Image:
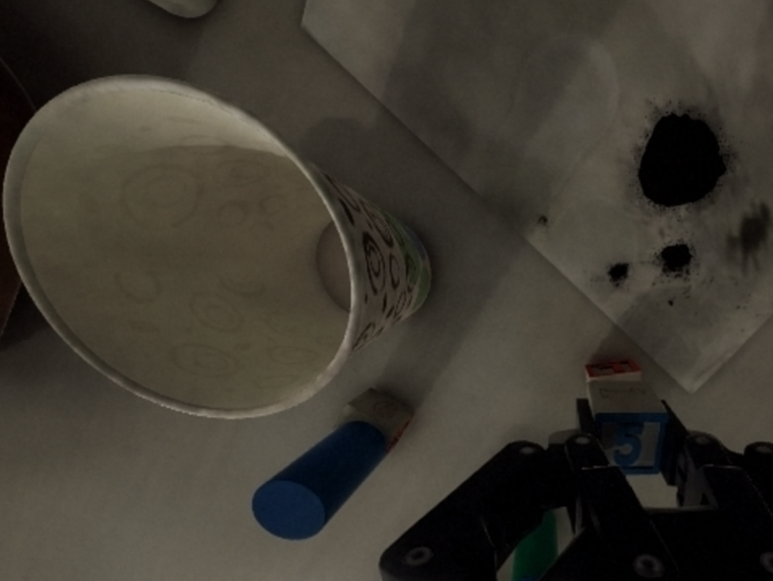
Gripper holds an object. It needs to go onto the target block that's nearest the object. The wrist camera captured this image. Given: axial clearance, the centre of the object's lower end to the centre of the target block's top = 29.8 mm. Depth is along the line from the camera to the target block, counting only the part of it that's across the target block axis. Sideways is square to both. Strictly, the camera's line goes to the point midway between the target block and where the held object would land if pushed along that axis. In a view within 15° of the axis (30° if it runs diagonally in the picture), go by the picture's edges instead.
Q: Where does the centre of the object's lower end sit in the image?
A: (616, 409)

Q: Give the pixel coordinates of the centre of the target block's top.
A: (617, 400)

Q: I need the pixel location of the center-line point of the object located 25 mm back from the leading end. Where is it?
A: (626, 438)

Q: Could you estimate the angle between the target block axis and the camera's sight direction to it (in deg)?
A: 22°

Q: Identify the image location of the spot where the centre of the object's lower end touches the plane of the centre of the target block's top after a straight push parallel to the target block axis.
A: (607, 389)

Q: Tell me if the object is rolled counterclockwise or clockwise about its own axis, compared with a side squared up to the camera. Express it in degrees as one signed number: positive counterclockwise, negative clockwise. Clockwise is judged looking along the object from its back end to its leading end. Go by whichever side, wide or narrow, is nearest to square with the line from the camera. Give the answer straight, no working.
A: -21

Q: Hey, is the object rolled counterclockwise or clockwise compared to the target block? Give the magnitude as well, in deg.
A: clockwise, 8°

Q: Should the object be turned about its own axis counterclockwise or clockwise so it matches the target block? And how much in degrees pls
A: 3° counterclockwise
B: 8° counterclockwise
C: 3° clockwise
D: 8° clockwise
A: B

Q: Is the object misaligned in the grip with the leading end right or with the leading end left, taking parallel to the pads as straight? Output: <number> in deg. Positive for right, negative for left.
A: 0

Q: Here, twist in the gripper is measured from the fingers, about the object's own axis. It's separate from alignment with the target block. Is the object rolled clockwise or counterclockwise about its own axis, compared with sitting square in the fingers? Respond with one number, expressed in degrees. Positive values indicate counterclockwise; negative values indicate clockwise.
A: 0

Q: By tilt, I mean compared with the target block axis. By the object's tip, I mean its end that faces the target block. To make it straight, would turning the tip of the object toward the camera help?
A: No

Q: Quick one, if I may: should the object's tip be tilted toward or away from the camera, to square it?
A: Away

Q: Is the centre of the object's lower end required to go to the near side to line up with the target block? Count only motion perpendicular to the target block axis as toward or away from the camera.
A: no

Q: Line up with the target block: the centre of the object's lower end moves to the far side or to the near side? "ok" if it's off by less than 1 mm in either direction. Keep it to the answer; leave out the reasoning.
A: far side
